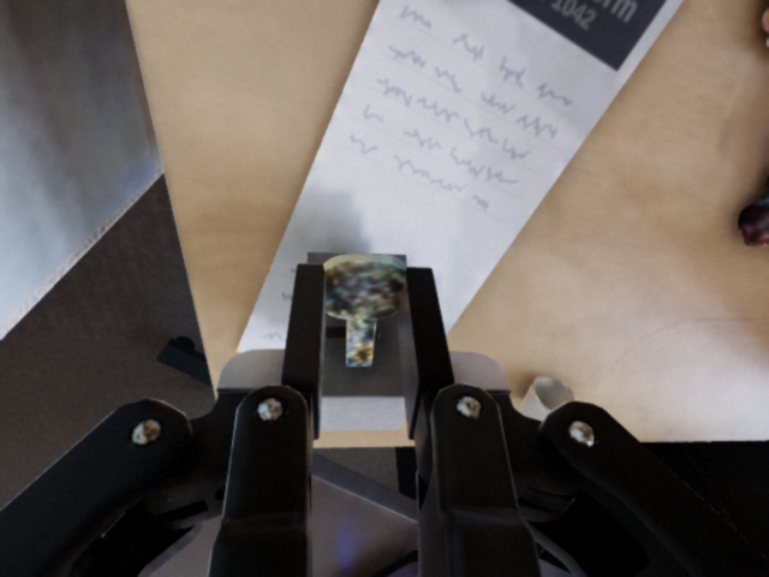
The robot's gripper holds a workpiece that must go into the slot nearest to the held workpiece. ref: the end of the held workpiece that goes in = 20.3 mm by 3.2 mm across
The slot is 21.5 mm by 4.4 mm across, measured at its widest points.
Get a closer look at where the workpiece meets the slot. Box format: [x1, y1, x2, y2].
[270, 250, 490, 470]
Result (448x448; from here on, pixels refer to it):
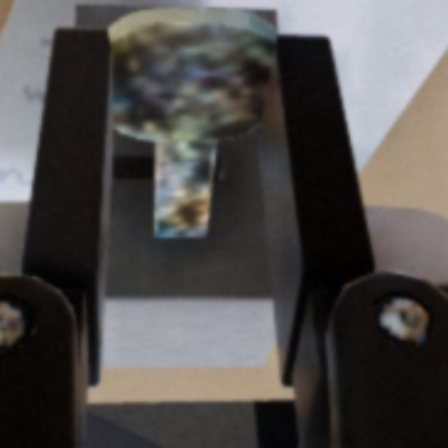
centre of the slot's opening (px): (161, 167)
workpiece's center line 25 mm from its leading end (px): (186, 146)
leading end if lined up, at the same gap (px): (161, 164)
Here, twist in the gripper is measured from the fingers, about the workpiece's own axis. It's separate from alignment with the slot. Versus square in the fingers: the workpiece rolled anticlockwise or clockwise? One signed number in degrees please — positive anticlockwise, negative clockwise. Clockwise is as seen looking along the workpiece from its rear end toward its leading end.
+2
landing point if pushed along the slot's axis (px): (179, 231)
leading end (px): (180, 228)
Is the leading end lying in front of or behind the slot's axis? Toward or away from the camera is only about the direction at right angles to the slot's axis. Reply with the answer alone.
in front
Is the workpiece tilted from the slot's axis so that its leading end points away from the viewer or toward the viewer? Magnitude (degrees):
7° toward
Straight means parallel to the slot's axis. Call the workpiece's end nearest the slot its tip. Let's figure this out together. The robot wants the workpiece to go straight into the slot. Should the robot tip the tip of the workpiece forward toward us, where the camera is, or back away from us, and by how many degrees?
Back away from us, 7 degrees.
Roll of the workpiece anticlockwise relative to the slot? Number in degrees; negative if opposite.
+2
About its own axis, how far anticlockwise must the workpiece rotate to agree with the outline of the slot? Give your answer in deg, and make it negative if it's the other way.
-2
